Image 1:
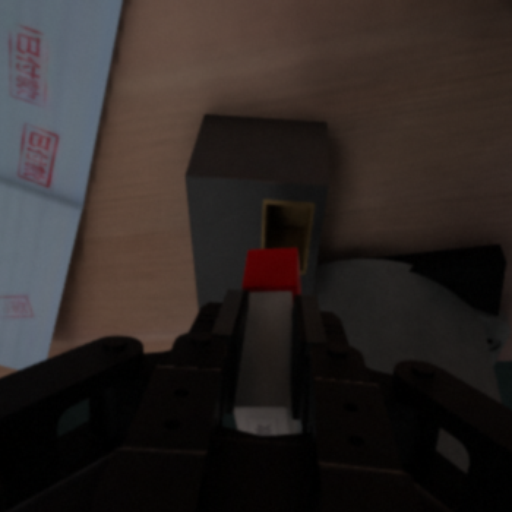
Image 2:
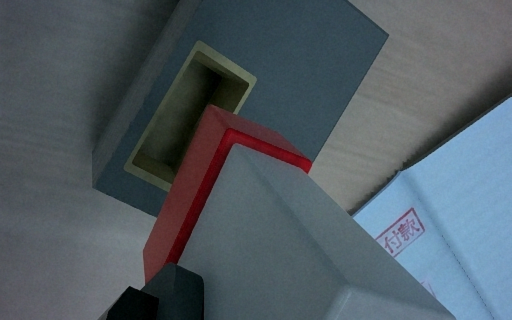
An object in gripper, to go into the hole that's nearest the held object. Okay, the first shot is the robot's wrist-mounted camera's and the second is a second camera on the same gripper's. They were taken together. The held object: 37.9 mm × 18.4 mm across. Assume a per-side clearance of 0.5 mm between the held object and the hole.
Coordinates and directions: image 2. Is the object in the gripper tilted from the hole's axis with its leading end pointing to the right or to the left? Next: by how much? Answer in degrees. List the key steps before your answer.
Leading end at [210, 192]
30 mm back along its center line: [241, 260]
If it were straight, that would be at [252, 244]
The difference has a component of 10.9 px to the left
At about 5.64 px/mm, that's 10.9 / 5.64 = 1.9 mm
Its tail end leans asin(1.9 / 30) = 4° that way, so its leading end points to the right
=> 4 degrees right

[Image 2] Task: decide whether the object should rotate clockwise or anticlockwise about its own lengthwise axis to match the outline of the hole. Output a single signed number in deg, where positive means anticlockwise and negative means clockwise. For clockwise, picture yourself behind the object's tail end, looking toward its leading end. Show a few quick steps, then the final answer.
Across its leading end, its midline runs from [178, 262] to [245, 118]
Matched to the hole, that would run from [167, 258] to [255, 123]
So it's rolled about 8° anticlockwise
=> -8

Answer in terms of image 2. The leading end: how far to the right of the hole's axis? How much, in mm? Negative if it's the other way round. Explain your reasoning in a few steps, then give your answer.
Leading end at [210, 192], hole at [191, 122]
Gap along the axis ≈ 38.4 mm
Pushed straight in, it lands at [180, 156]
Its miss has a component of 12.3 px to the left
Scale that way ≈ 3.28 px/mm
Offset = 12.3 / 3.28 = 3.8 mm
=> -3.8

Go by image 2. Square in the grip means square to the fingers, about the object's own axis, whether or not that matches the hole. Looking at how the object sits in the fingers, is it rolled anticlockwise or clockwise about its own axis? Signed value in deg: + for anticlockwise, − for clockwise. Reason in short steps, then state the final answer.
Across its leading end, its midline runs from [178, 262] to [245, 118]
Square in the fingers, that would run from [166, 258] to [256, 123]
So it's rolled about 9° anticlockwise
=> +9

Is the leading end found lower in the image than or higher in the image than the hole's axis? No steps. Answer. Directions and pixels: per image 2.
Lower

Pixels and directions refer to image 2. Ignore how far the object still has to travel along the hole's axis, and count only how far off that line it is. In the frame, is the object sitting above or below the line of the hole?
Below

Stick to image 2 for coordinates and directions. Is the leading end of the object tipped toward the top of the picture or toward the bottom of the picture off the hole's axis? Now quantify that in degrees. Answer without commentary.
5 degrees up

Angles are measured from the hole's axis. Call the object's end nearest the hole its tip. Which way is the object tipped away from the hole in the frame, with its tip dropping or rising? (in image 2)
rising
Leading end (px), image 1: [277, 287]
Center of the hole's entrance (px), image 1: [285, 239]
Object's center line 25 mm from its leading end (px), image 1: [273, 335]
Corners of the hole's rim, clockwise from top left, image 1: [265, 204], [311, 207], [303, 270], [263, 267]
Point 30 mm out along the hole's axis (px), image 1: [282, 289]
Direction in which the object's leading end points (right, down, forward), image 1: [0.07, -0.63, 0.78]
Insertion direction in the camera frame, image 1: [0.08, -0.71, 0.70]
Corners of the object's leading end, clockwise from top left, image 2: [207, 102], [280, 132], [213, 271], [141, 252]
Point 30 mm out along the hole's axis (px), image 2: [216, 141]
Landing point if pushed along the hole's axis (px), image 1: [282, 221]
